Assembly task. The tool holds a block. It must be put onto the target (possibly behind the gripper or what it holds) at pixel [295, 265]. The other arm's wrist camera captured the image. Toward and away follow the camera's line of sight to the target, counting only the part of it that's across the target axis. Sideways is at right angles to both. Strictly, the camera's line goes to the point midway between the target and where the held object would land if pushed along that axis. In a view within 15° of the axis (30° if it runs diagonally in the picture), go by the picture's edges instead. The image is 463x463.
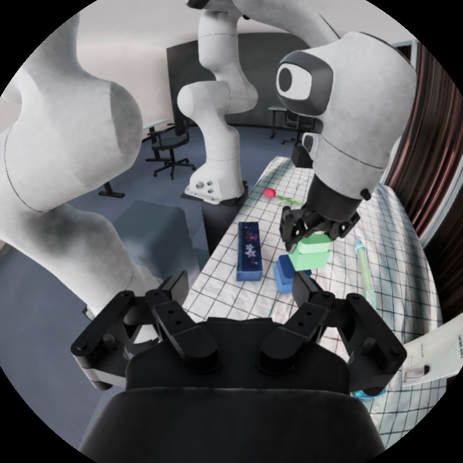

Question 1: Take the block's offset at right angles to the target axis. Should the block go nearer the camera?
Yes
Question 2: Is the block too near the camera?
No
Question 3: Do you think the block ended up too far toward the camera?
No
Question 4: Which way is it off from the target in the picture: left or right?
Right
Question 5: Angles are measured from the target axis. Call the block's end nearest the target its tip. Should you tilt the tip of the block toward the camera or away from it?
away
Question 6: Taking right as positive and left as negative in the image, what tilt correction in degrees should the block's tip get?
-5°
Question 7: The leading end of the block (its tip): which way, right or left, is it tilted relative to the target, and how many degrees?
Right, 5°
